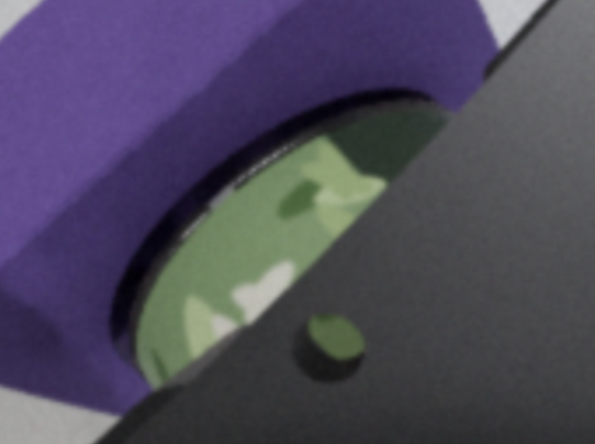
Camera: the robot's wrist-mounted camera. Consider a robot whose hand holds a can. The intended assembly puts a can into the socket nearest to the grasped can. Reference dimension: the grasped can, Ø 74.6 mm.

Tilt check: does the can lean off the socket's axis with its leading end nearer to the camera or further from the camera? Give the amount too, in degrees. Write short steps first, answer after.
Leading end at (314, 263)
10 mm back along its center line: (345, 301)
If it were straight, that would be at (346, 302)
The difference has a component of 1.3 px nearer to the camera
At about 2.19 px/mm, that's 1.3 / 2.19 = 0.6 mm
Its rear end leans asin(0.6 / 10) = 3° that way, so its leading end points further from the camera
So: Further, 3°

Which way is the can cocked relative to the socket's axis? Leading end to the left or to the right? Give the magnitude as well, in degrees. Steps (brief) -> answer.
Leading end at (314, 263)
10 mm back along its center line: (345, 301)
If it were straight, that would be at (346, 302)
The difference has a component of 0.0 px to the right
At about 5.7 px/mm, that's 0.0 / 5.7 = 0.0 mm
Its rear end leans asin(0.0 / 10) = 0° that way
So: 0°

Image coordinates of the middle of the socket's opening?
(296, 250)

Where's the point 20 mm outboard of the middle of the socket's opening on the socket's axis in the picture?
(360, 329)

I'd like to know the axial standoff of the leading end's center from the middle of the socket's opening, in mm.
4.2 mm

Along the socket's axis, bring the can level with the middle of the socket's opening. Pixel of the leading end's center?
(301, 247)

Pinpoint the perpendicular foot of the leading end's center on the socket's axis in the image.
(308, 266)
